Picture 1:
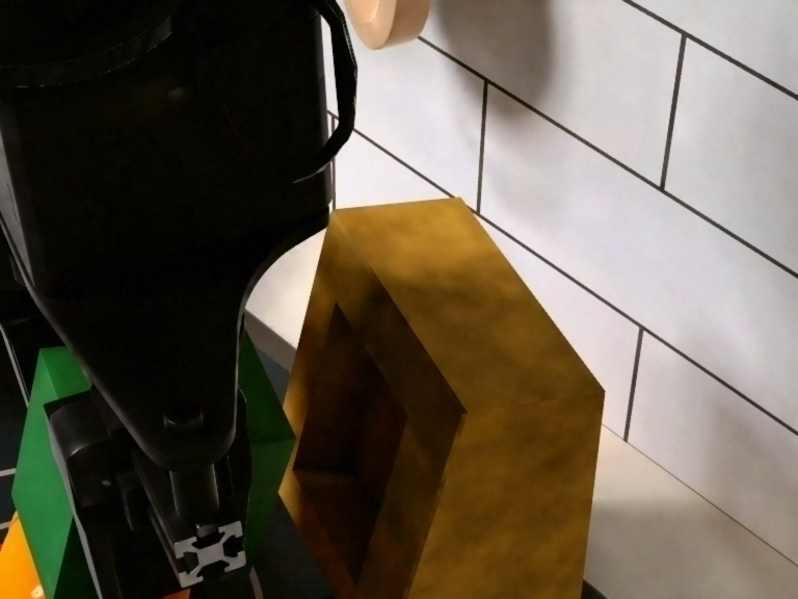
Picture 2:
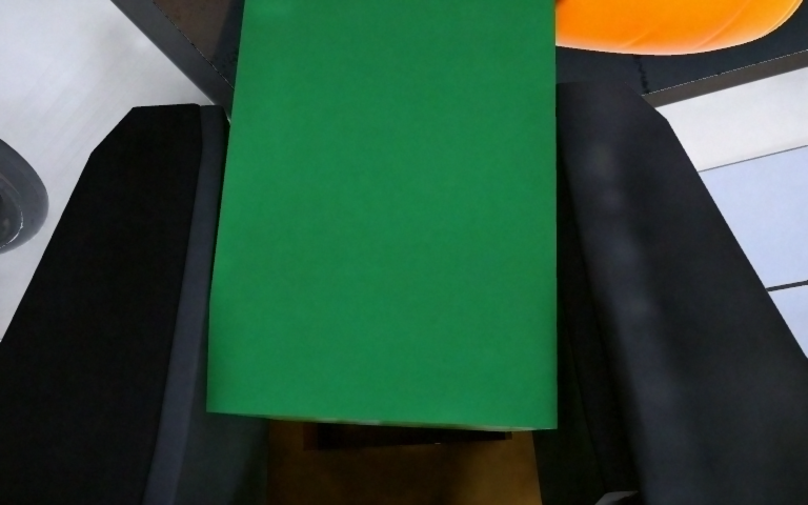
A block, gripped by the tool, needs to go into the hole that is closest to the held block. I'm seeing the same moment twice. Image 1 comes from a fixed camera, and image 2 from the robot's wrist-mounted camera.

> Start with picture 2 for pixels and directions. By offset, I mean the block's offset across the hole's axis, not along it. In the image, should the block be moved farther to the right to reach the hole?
No
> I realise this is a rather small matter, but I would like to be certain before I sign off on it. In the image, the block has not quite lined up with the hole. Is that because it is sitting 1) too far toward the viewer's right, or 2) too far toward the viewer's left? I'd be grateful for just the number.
1
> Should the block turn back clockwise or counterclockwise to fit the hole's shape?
counterclockwise
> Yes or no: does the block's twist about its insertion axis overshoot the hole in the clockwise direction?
Yes
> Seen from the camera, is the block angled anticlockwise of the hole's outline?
No
